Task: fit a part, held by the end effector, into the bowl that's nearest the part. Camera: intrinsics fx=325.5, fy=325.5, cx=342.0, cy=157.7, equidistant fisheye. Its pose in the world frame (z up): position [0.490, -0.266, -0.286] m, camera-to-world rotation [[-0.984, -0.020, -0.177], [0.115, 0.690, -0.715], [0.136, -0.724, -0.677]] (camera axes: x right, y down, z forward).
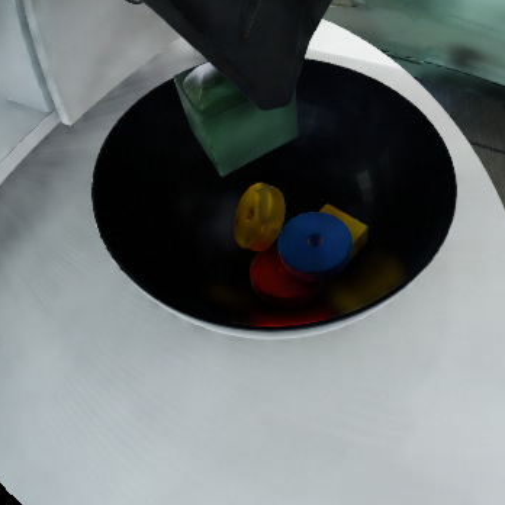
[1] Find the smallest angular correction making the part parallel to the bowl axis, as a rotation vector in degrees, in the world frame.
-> [5, -5, 0]
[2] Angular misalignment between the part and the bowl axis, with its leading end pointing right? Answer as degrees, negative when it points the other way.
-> 6
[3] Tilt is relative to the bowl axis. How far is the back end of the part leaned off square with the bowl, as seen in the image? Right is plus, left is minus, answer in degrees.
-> -6°
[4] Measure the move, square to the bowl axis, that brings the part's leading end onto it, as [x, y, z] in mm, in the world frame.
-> [-14.3, 0.0, 0.0]
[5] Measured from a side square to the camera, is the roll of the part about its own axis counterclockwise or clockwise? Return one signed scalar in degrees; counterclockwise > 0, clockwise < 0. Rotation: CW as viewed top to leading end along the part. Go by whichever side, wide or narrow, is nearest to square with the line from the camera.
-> 18
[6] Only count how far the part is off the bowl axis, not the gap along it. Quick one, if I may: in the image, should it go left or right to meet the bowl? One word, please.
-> right
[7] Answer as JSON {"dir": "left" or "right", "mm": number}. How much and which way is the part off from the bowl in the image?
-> {"dir": "left", "mm": 14.2}
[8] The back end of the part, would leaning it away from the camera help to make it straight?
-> Yes
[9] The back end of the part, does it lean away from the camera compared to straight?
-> No
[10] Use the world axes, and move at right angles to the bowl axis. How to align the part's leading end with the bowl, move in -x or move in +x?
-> -x
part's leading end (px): (241, 131)
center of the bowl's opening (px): (273, 138)
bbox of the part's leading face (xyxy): [190, 95, 299, 178]
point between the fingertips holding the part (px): (252, 85)
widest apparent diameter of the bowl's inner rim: 358 px
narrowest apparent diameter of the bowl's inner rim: 265 px
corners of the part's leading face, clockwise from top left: (190, 127), (258, 95), (299, 136), (222, 178)
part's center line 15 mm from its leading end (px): (236, 106)
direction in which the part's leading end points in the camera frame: [-0.05, 0.66, 0.75]
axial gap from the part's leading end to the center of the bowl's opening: 3.7 mm
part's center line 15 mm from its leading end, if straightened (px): (239, 104)
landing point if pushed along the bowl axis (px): (242, 138)
